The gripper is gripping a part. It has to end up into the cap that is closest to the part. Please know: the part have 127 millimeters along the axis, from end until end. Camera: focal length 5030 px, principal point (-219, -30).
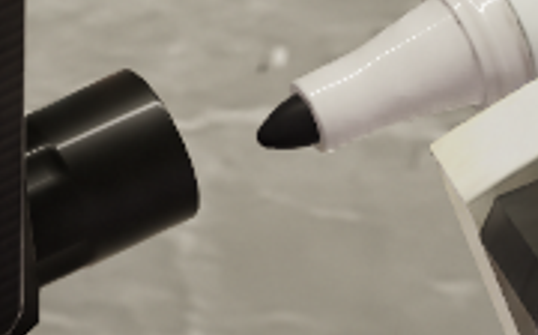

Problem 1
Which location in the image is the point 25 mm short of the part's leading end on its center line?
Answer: (511, 23)
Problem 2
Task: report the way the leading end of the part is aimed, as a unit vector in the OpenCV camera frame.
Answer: [-0.90, 0.40, -0.16]
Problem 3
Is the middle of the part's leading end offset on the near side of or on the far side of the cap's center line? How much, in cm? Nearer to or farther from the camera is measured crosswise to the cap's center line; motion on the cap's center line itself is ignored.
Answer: Far side, 0.11 cm
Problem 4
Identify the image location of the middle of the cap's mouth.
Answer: (158, 142)
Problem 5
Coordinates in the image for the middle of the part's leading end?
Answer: (257, 141)
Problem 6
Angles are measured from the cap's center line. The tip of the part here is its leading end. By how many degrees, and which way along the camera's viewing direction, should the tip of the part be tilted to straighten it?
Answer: 4° toward the camera
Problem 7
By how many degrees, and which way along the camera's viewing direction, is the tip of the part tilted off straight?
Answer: 4° away from the camera
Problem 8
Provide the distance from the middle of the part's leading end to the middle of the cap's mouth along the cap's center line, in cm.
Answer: 0.84 cm
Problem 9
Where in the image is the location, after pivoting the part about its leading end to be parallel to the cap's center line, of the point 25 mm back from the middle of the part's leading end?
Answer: (503, 22)
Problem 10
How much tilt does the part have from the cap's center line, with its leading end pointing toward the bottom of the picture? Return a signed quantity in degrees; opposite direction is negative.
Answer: -1
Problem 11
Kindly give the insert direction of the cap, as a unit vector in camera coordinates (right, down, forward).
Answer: [-0.88, 0.41, -0.23]
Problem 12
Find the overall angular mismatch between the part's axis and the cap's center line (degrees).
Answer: 4°
